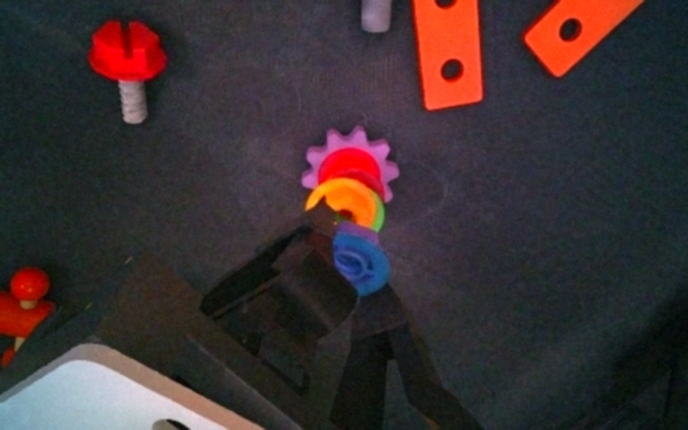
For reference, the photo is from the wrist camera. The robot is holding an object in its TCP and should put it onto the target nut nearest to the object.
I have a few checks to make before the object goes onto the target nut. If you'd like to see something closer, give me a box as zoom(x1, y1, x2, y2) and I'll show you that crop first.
zoom(250, 150, 390, 290)
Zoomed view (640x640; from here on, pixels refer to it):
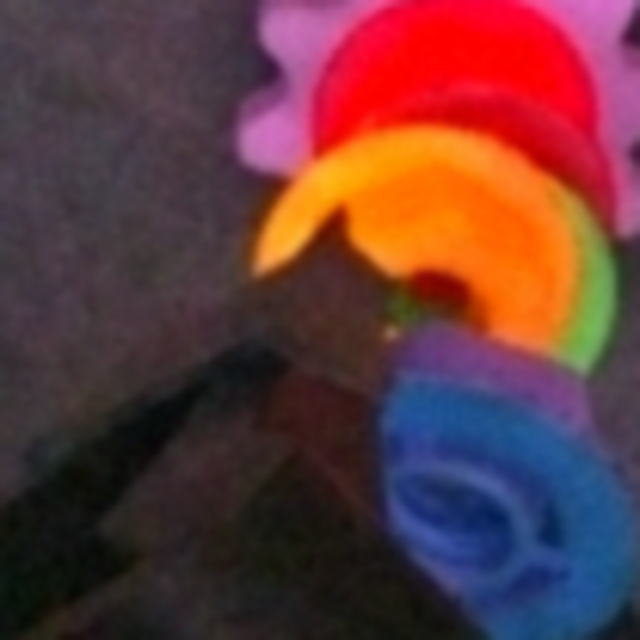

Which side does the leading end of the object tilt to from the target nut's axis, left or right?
right

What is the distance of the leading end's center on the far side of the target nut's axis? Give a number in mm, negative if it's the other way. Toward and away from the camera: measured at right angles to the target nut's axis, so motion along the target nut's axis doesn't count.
-4.5

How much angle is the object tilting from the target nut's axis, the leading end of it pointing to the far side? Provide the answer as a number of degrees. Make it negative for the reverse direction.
-10

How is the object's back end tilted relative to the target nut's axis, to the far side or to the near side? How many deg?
far side, 10 deg

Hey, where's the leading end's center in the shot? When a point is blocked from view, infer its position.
[464, 434]

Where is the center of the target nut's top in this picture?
[425, 329]

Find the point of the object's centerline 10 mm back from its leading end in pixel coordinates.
[444, 512]

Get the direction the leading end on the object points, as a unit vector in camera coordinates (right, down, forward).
[0.18, -0.62, 0.76]

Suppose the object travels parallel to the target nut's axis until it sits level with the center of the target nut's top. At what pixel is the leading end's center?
[441, 286]
